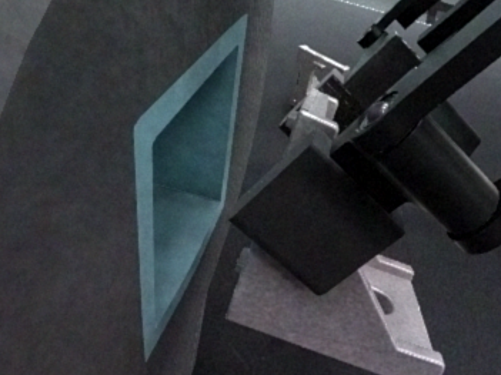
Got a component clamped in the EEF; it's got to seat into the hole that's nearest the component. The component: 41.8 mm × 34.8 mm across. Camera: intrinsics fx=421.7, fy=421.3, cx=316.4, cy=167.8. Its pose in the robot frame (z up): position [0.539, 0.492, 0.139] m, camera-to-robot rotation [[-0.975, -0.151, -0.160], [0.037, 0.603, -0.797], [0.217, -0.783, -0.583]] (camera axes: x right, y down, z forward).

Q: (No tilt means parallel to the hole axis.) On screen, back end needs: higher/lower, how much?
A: Higher, 5°
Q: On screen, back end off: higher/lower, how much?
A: Lower, 5°
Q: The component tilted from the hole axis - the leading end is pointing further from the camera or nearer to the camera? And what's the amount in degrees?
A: 3 degrees nearer
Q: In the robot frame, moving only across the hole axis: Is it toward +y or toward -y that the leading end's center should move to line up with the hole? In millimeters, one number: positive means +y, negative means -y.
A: 7
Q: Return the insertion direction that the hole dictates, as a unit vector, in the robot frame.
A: [0.98, -0.18, 0.00]
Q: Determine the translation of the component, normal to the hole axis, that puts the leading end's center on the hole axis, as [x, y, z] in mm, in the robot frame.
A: [1.2, 6.5, 3.1]
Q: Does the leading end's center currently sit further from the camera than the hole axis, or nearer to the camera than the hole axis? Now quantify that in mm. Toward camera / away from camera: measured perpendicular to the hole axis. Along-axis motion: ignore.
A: 7 mm further
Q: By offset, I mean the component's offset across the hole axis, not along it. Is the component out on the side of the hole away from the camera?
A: Yes
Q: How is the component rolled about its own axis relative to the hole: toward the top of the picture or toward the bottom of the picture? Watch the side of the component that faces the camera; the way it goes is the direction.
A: up
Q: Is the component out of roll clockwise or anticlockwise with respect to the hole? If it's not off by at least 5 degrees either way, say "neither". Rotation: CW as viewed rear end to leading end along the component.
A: clockwise
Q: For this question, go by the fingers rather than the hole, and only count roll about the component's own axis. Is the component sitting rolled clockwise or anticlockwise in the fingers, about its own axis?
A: clockwise
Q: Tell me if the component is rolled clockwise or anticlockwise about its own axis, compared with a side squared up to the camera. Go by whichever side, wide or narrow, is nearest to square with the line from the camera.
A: anticlockwise
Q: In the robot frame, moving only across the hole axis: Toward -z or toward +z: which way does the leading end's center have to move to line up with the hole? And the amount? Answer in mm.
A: 3 mm +z
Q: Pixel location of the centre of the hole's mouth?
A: (198, 185)
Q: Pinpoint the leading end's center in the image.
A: (262, 191)
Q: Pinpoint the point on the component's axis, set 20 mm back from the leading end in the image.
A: (355, 225)
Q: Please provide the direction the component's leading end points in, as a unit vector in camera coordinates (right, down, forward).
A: [-0.94, -0.35, -0.05]
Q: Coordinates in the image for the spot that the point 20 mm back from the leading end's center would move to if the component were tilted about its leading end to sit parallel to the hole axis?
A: (358, 217)
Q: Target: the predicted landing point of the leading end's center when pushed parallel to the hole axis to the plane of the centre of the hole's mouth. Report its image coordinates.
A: (209, 177)
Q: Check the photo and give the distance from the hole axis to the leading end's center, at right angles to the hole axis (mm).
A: 7
